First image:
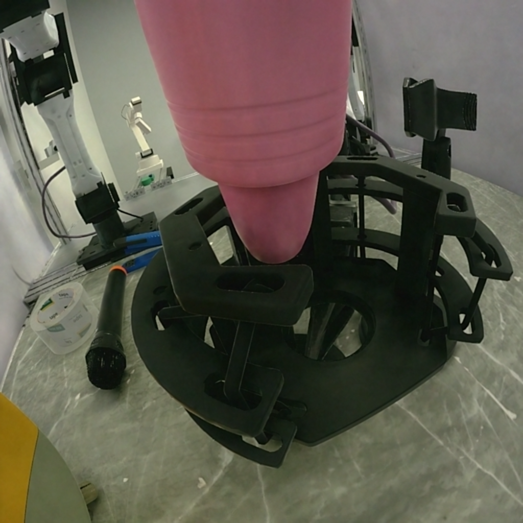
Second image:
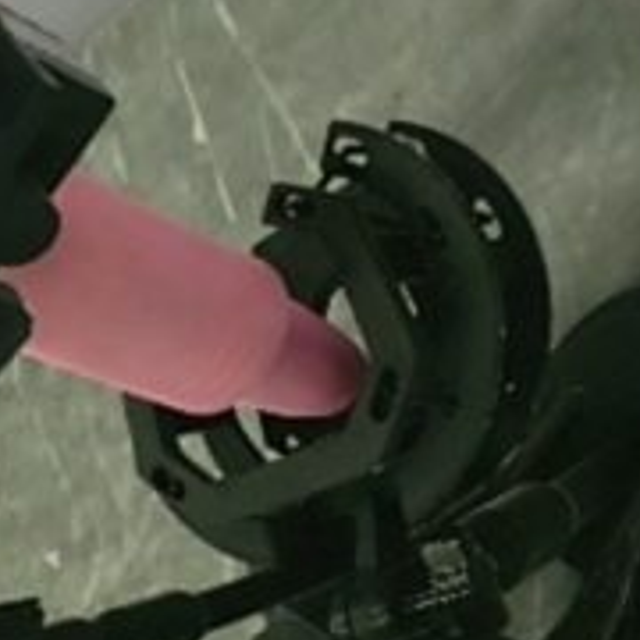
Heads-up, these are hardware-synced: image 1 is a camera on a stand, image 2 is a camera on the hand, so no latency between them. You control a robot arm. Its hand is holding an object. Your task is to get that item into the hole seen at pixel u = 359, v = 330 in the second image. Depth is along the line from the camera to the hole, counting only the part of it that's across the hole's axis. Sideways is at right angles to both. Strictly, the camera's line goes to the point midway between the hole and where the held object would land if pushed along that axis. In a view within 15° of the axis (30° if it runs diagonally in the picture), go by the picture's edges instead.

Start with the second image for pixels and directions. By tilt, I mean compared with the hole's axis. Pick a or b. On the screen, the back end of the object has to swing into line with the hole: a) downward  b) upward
a
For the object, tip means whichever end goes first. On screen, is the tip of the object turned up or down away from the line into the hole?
down
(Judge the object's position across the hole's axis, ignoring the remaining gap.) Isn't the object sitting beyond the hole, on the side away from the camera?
No
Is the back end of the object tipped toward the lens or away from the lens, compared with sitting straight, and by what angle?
Away from the lens, 2°
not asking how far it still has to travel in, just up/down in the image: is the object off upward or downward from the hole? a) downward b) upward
a
